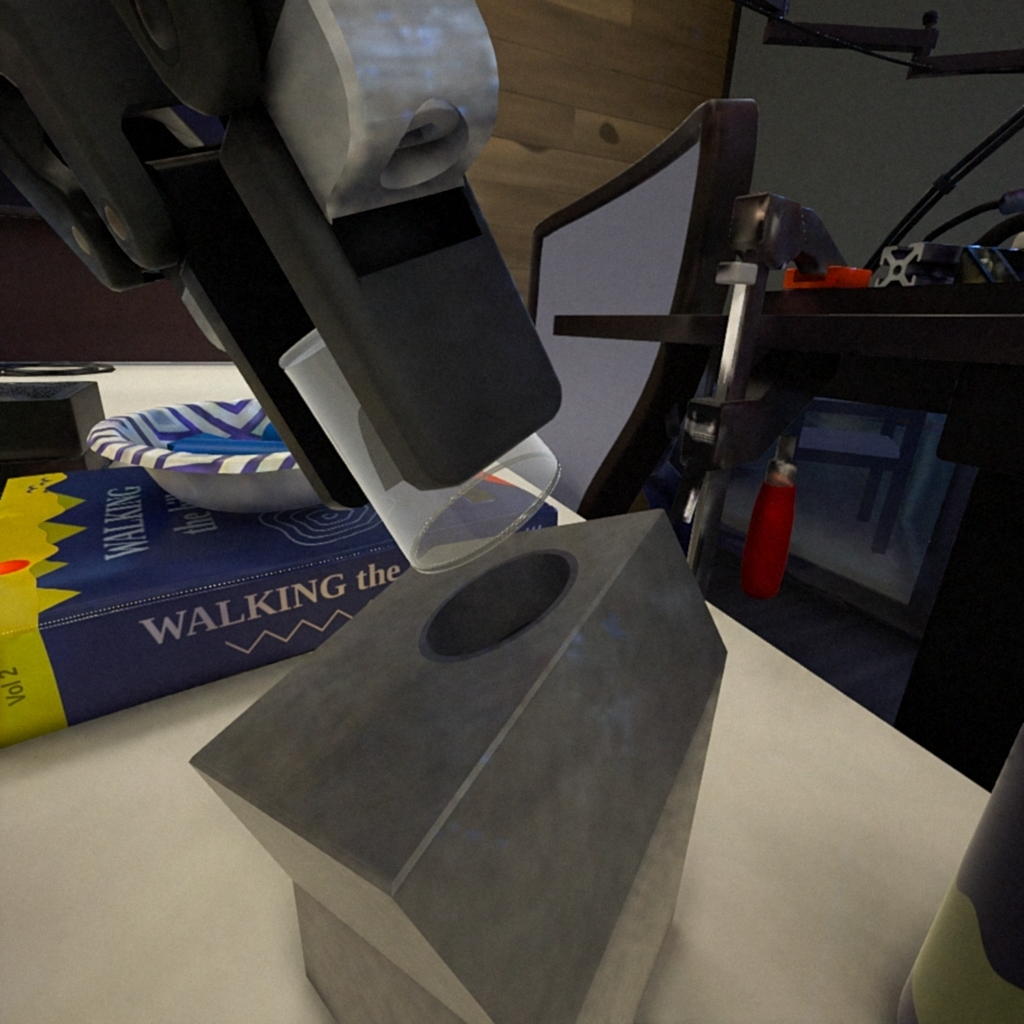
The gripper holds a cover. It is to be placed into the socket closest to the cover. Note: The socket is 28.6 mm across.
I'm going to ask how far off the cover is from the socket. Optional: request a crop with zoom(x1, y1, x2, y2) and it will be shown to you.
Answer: zoom(190, 270, 690, 770)
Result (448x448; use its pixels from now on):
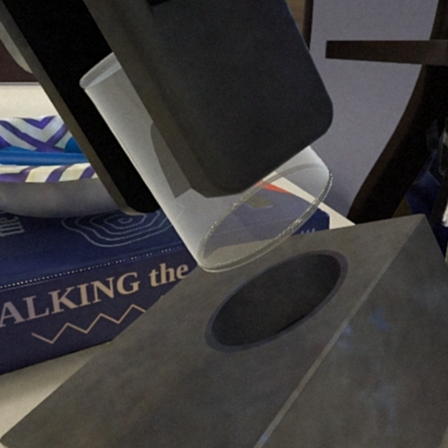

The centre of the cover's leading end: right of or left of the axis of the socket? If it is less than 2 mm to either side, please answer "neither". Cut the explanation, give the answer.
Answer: right

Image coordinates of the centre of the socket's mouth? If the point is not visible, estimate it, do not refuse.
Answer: (274, 295)

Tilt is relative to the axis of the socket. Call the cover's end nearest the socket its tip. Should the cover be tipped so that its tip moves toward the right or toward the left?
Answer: Its tip should move toward the left.

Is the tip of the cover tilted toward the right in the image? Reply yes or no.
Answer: yes

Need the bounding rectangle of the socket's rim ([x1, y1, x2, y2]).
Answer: [211, 254, 340, 346]

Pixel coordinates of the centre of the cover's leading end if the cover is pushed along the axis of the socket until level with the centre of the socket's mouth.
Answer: (314, 306)

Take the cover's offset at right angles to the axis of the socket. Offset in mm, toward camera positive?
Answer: 12.5 mm

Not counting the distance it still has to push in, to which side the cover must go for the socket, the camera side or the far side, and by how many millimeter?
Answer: To the far side, 12.5 mm.

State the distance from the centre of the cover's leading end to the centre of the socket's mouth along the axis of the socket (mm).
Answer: 18.6 mm

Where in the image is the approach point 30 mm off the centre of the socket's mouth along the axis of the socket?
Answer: (197, 162)

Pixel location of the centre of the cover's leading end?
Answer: (263, 215)

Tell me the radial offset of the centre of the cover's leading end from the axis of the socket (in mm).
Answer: 13.6 mm
